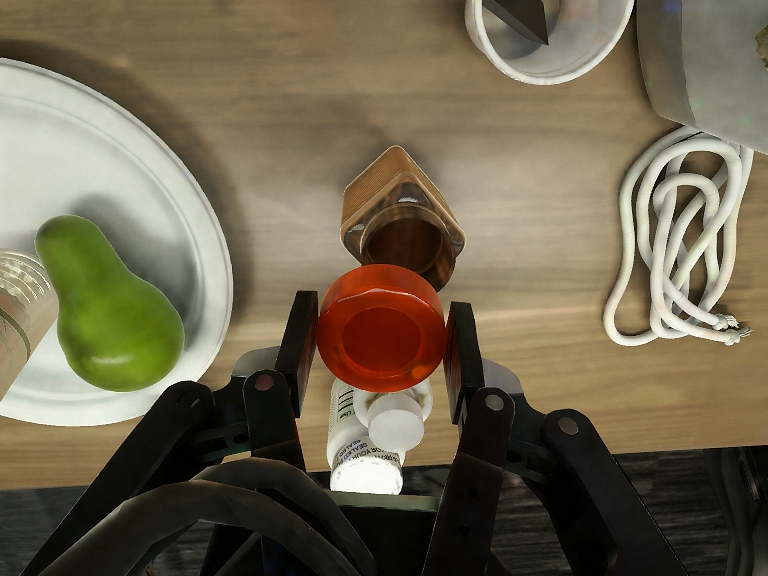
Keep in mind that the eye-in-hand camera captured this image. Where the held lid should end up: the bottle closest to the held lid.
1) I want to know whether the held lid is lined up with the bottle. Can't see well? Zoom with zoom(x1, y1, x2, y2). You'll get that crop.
zoom(290, 120, 540, 370)
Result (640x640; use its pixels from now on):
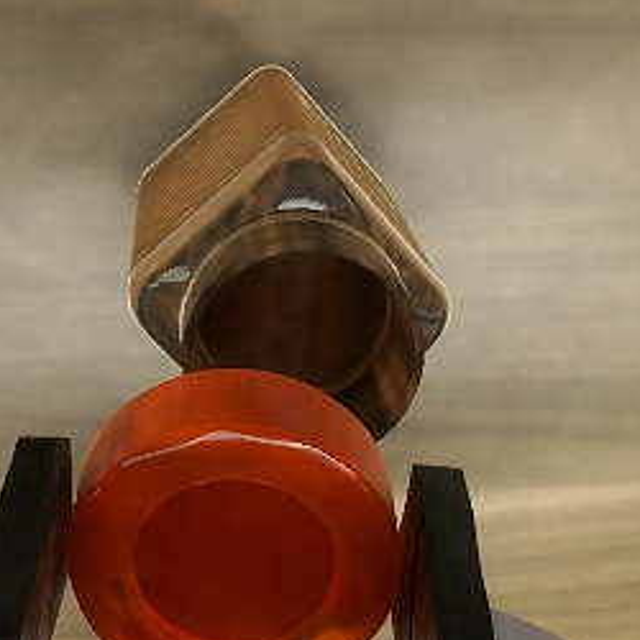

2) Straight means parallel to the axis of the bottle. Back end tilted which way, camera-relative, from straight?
Away from the camera.

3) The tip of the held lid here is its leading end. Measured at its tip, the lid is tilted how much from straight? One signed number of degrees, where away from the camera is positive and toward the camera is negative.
-3°

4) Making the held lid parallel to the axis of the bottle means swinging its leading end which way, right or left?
left

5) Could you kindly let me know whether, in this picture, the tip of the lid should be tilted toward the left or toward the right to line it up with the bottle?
The tip should be tilted toward the left.

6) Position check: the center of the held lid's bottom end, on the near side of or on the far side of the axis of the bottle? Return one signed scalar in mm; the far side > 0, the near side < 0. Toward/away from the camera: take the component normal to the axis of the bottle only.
11.2

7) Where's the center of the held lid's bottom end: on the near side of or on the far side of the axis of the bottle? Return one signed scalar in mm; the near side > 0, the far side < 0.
-11.2

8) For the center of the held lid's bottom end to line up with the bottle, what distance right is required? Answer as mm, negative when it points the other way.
13.1

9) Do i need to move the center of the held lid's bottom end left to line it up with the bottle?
no
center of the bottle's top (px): [303, 359]
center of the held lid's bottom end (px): [235, 509]
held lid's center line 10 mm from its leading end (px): [234, 550]
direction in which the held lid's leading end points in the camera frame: [0.01, -0.48, 0.87]
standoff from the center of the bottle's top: 23.0 mm
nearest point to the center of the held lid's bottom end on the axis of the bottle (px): [318, 423]
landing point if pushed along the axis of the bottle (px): [229, 437]
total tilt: 5°
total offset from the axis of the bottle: 17.3 mm
